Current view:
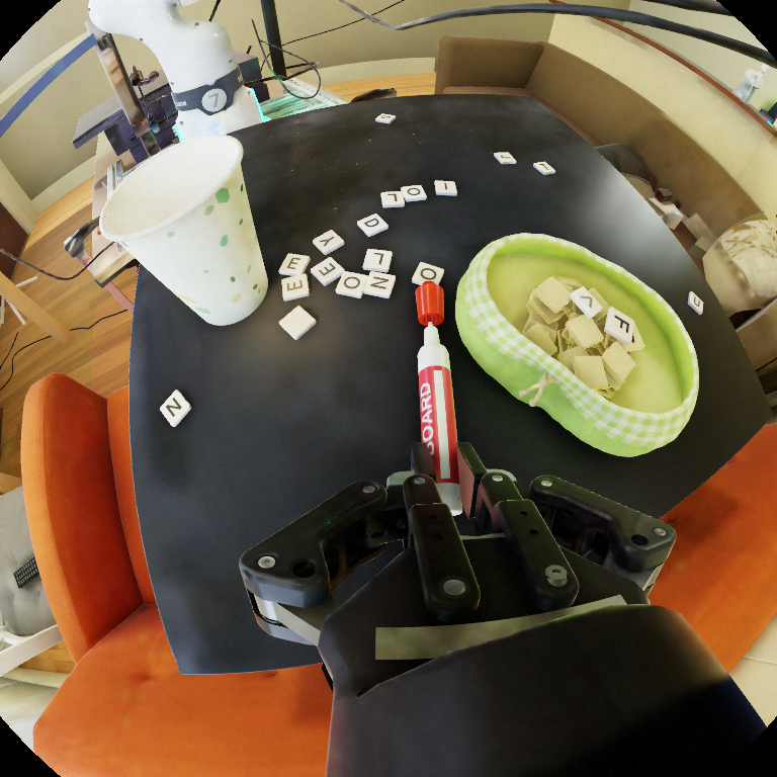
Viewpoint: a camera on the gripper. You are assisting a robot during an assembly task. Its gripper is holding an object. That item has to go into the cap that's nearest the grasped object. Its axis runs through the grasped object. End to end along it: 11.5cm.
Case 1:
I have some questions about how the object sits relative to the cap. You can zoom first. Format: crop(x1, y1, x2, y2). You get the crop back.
crop(360, 280, 470, 390)
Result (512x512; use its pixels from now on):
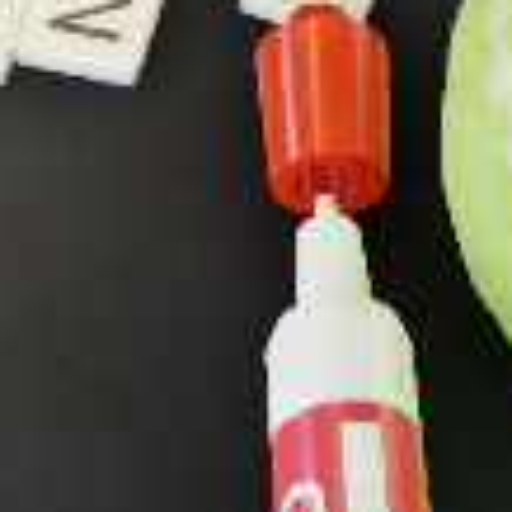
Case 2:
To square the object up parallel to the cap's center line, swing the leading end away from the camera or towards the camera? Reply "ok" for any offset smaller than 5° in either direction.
towards
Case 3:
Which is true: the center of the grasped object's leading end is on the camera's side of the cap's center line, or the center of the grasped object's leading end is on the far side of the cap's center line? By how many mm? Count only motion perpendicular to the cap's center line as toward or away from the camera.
camera's side, 4 mm
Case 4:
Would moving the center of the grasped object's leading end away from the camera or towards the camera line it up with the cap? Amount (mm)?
away, 4 mm
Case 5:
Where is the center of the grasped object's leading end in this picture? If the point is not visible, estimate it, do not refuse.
(324, 197)
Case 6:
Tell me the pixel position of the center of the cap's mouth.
(330, 185)
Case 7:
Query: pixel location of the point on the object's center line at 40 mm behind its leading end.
(347, 455)
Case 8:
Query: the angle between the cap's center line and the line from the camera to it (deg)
58°
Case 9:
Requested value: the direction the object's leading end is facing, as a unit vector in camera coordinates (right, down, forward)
[0.00, -0.86, 0.51]
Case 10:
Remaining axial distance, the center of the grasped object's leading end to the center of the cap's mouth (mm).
5 mm
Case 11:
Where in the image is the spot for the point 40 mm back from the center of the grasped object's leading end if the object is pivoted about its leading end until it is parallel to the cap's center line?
(339, 480)
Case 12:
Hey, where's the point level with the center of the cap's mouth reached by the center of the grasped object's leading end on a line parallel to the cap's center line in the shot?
(323, 168)
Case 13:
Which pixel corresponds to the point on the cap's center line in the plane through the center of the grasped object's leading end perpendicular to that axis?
(331, 214)
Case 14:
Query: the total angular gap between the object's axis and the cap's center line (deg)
10°
